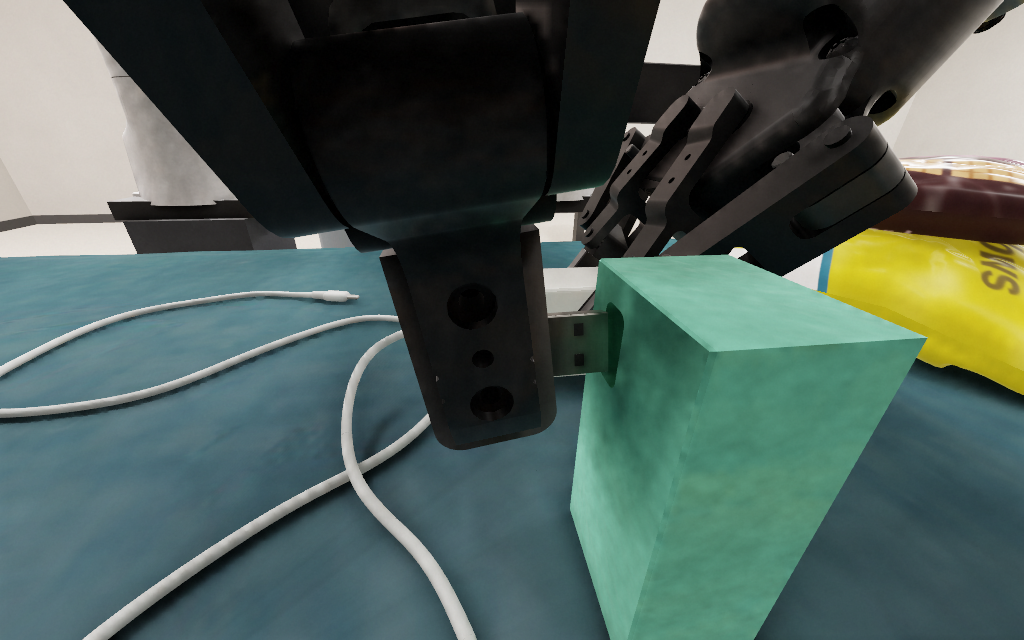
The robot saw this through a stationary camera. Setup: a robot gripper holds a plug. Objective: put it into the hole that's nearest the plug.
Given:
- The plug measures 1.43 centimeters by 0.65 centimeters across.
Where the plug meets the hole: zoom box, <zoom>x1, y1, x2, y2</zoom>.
<zoom>500, 280, 650, 430</zoom>
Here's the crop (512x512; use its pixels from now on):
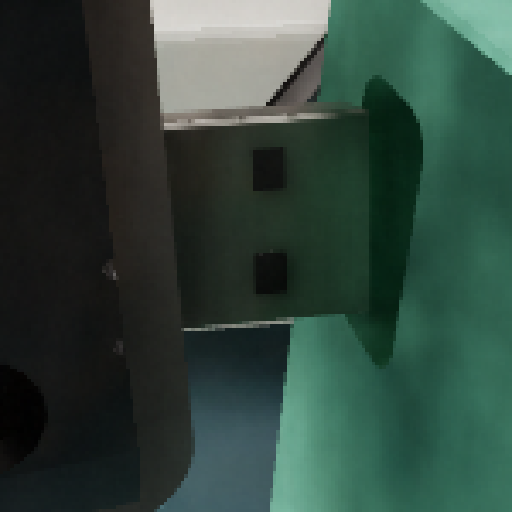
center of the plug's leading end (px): (353, 205)
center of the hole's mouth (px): (377, 223)
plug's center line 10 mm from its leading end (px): (189, 218)
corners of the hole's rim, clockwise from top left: (367, 62), (429, 125), (387, 385), (335, 302)
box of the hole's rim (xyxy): [335, 62, 429, 385]
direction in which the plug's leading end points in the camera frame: [0.99, -0.07, 0.14]
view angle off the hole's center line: 67.9°
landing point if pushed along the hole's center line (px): (358, 205)
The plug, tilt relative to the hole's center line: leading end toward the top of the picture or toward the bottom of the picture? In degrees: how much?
1.1° up
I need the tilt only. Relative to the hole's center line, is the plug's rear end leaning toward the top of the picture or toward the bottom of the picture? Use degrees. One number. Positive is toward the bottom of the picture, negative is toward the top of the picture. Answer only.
+1.1
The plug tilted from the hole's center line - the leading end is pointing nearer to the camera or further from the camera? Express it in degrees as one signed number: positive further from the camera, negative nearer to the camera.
+0.9
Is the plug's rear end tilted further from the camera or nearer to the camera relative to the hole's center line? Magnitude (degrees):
0.9° nearer
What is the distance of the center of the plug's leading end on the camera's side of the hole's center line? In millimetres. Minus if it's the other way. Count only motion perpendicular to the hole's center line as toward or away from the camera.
-2.6
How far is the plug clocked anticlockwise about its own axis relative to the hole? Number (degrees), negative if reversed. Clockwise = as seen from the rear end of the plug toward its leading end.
+17.2
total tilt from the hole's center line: 1.4°
